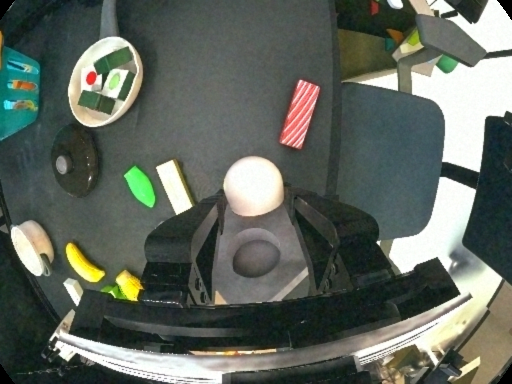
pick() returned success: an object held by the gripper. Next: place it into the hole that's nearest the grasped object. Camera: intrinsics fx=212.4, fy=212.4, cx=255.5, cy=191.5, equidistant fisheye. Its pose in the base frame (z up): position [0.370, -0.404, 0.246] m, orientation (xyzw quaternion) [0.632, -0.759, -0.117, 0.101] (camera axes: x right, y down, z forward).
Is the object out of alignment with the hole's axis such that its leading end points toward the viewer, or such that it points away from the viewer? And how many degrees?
22.5 degrees toward
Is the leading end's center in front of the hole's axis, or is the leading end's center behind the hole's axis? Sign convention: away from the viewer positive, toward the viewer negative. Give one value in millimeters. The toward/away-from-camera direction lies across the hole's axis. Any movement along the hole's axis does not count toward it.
20.3
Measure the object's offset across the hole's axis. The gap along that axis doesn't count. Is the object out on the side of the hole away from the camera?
Yes
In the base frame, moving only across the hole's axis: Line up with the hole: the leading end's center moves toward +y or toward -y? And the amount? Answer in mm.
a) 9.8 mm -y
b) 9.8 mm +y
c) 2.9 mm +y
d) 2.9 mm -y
b
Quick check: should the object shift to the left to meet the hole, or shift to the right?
It should shift to the left.
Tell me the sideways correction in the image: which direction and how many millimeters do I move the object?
Left, 13.0 mm
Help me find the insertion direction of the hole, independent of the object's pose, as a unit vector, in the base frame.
[-0.86, 0.00, -0.51]
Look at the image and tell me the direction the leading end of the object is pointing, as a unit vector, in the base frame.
[-0.99, -0.03, -0.14]
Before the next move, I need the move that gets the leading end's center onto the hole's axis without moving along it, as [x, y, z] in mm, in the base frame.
[-11.2, 9.8, 19.0]
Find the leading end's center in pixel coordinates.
(257, 202)
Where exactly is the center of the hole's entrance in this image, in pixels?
(253, 251)
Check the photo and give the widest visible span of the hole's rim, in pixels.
55
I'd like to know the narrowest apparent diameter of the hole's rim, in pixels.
49
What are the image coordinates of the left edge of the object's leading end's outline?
(231, 209)
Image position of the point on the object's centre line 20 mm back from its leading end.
(251, 175)
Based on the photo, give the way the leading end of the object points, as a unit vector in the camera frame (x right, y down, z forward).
[0.21, 0.88, 0.43]
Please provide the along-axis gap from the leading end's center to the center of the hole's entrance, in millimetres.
28.5
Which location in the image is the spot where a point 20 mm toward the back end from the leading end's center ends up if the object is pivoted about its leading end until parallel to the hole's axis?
(252, 182)
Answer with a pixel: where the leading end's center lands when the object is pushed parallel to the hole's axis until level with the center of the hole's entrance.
(262, 224)
